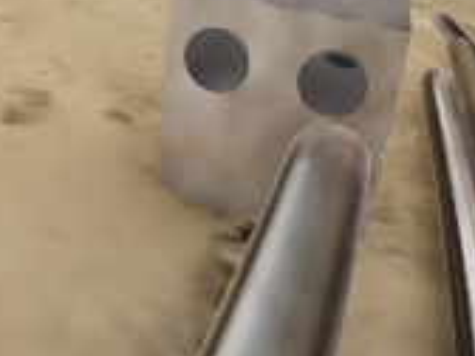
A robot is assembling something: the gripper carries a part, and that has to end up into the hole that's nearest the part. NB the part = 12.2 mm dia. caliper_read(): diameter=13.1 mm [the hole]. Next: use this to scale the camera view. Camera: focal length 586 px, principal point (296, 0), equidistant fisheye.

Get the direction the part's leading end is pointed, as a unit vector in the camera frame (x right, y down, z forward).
[0.19, -0.24, 0.95]
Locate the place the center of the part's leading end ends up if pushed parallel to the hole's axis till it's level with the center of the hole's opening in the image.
(344, 99)
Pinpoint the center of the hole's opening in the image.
(332, 84)
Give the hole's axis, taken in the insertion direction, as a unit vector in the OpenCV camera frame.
[0.17, -0.21, 0.96]
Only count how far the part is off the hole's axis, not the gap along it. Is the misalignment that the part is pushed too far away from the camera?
Yes
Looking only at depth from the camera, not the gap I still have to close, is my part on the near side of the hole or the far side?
It's on the far side.
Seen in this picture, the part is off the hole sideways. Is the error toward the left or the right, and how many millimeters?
Toward the right, 3.0 mm
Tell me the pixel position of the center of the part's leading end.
(329, 156)
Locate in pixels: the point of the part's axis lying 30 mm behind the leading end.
(291, 289)
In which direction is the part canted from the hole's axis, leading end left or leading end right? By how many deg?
0 degrees
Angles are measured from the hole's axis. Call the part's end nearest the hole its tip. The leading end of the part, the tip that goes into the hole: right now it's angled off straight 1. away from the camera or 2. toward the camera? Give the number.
2
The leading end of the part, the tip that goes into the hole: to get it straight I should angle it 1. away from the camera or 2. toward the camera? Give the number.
1
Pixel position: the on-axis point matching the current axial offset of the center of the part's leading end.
(314, 138)
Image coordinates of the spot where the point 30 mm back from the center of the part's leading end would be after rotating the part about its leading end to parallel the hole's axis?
(294, 283)
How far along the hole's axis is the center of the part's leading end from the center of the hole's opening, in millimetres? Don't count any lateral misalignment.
23.1 mm
